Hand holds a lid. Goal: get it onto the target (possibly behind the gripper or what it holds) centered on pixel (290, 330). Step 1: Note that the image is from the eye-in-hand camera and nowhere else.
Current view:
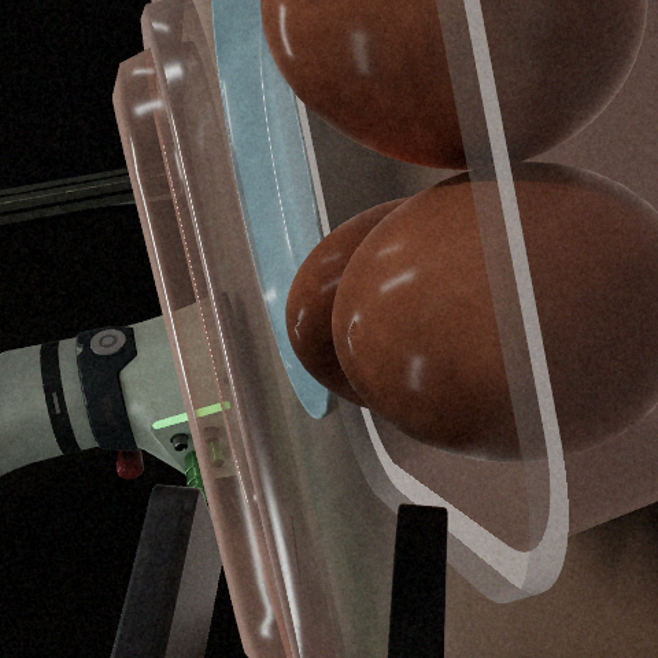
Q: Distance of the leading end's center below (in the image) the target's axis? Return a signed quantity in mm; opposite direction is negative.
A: 0.3
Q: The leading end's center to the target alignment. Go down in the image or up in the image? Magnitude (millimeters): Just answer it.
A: Up, 0.3 mm
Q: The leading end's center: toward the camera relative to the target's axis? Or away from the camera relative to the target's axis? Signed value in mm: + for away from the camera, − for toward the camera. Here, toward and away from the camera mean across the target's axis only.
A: 2.5
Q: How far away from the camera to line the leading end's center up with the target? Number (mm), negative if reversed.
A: -2.5
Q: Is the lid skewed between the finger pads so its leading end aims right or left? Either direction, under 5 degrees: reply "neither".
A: Right
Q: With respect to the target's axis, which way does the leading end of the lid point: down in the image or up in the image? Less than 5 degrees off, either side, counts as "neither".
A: neither
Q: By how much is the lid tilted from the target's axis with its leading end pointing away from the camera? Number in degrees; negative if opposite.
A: -1.2
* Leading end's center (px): (248, 341)
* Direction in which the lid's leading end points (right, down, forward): [0.96, -0.23, 0.16]
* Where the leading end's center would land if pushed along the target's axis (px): (288, 332)
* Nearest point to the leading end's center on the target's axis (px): (249, 339)
